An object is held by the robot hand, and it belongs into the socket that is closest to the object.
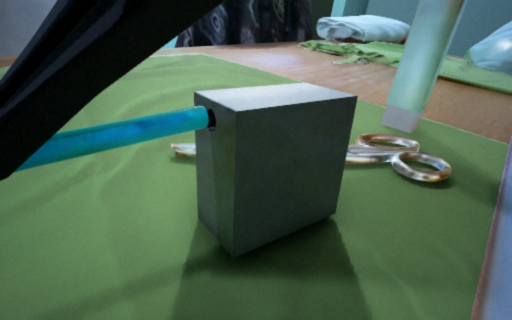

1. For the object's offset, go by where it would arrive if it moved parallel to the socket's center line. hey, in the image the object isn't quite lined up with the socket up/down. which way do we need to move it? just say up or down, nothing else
down
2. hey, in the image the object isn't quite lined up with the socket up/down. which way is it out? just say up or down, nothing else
up
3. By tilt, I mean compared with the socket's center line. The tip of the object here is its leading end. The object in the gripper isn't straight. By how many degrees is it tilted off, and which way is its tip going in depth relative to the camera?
3.4°, tip toward the camera
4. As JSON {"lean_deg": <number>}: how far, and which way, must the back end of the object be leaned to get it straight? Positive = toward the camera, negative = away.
{"lean_deg": 3.4}
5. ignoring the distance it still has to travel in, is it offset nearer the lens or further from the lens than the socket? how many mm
nearer the lens, 1.7 mm
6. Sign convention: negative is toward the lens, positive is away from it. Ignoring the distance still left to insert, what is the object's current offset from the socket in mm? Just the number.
-1.7
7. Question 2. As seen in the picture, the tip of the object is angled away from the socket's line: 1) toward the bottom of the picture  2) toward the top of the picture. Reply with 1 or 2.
2
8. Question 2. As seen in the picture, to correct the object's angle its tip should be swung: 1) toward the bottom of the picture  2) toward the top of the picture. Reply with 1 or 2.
1
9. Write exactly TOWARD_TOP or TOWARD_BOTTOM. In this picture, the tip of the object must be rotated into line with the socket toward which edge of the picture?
TOWARD_BOTTOM
